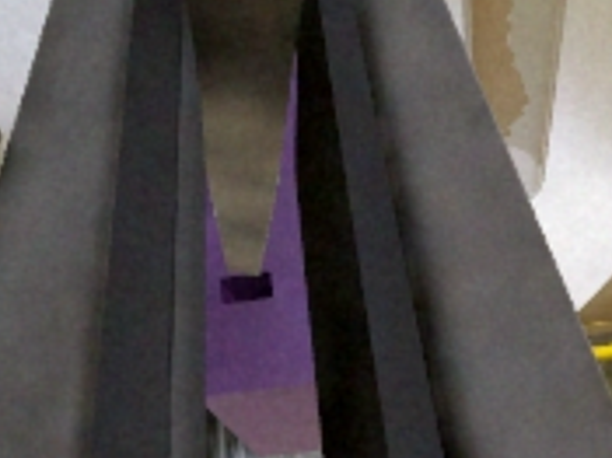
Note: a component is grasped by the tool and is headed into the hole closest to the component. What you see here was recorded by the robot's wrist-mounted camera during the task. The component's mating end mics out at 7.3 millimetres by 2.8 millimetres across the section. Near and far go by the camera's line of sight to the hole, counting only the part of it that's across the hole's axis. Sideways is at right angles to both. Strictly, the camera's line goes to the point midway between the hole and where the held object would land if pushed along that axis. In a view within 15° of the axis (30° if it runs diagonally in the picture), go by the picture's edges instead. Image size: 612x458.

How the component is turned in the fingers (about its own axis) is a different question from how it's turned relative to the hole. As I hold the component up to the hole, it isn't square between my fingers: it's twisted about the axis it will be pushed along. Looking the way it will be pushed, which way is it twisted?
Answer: Clockwise
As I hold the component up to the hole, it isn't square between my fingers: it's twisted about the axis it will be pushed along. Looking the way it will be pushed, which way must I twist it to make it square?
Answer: Counterclockwise
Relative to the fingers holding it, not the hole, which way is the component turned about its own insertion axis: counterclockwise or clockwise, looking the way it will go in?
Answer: Clockwise
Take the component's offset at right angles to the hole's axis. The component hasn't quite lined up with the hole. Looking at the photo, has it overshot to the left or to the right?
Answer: It has overshot to the right.
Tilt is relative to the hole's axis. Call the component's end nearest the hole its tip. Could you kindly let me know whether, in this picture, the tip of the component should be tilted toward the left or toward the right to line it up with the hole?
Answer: The tip should be tilted toward the right.
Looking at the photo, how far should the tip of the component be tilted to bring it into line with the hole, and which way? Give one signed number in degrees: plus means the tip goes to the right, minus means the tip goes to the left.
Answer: 5°
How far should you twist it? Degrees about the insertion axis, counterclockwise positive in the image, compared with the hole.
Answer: +14
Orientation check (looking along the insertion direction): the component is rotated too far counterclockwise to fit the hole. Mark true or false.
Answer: False
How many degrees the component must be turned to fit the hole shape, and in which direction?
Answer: 14° counterclockwise
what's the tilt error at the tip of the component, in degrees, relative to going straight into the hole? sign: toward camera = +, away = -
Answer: -18°
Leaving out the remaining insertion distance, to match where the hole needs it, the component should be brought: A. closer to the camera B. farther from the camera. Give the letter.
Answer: B
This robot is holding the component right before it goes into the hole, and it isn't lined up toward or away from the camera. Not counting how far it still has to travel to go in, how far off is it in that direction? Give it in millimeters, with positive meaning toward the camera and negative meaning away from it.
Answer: +1.2 mm
